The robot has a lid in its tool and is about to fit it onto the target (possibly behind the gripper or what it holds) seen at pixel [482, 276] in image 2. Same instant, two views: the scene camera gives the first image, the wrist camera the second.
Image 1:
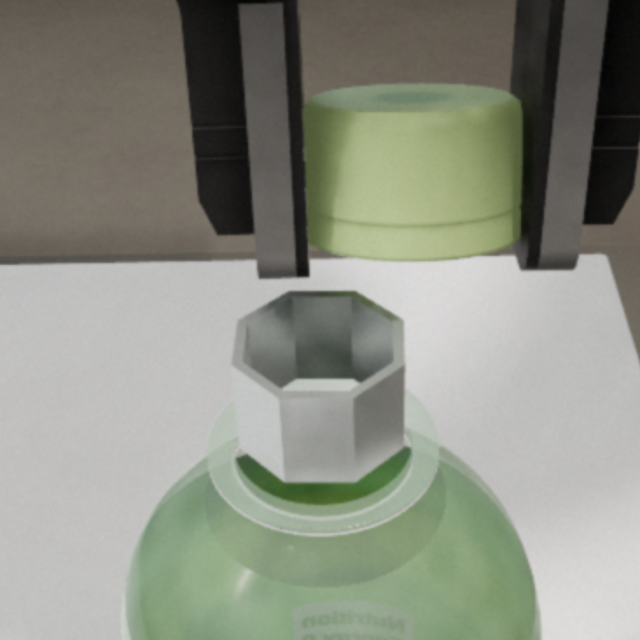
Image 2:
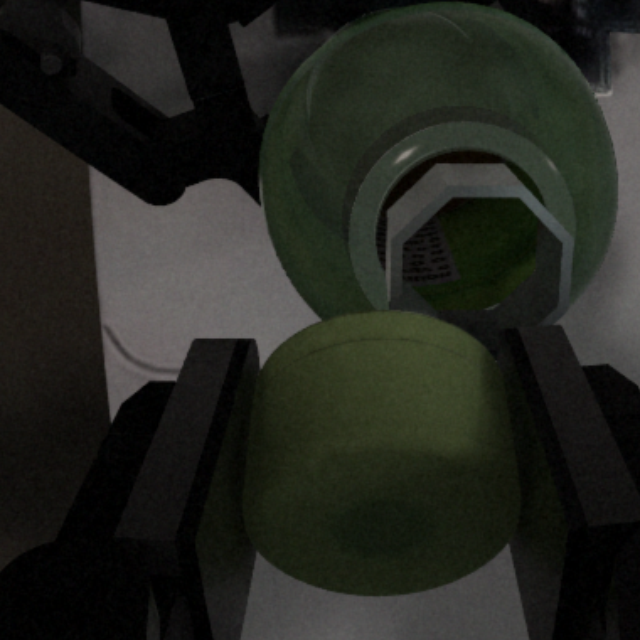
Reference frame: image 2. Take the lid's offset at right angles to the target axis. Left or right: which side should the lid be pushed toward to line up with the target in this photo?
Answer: right
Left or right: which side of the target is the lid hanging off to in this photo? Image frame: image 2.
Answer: left
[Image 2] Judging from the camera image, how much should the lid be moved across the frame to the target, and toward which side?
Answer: 15.0 mm toward the right
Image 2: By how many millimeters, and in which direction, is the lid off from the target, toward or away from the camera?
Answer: 10.1 mm away from the camera
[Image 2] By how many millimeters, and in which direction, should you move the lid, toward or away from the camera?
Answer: 10.1 mm toward the camera
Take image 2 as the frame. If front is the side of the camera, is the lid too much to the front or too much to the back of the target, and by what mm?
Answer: Too much to the back, 10.1 mm.
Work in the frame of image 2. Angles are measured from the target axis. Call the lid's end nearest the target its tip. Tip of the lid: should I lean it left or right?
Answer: Left.
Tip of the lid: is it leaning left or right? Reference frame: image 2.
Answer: Right.
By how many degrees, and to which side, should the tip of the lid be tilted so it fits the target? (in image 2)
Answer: 3.8° to the left
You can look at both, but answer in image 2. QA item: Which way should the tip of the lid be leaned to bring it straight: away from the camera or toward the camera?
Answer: The tip should be leaned 19.0° away from the camera.
